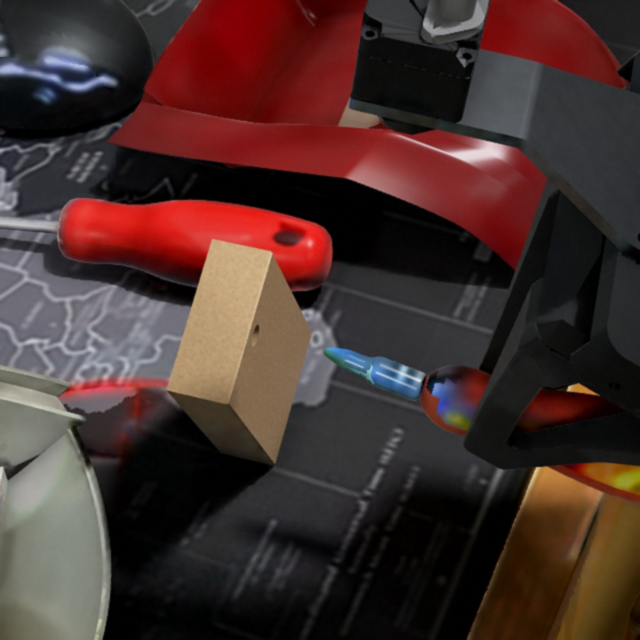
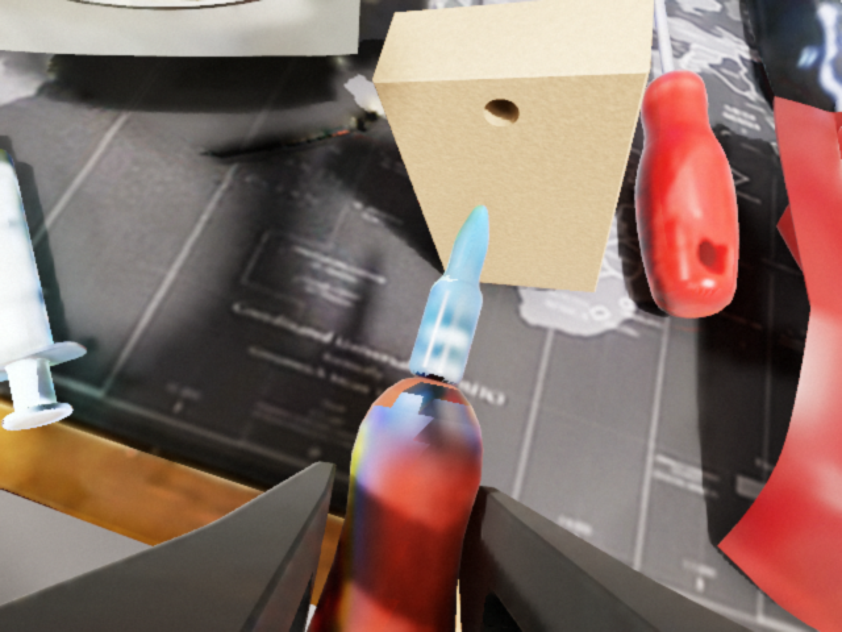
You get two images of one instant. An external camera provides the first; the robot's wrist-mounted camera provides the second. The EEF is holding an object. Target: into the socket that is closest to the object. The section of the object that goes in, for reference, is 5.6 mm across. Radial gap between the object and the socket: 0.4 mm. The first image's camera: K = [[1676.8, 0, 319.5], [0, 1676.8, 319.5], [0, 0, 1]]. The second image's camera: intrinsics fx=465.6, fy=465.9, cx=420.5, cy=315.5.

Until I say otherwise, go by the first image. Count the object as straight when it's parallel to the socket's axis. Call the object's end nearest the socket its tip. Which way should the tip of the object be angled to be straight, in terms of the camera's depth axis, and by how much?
Away from the camera, 8°
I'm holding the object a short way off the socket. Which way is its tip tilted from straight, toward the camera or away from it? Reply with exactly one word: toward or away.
toward
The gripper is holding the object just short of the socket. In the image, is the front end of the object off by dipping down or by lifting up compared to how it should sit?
up
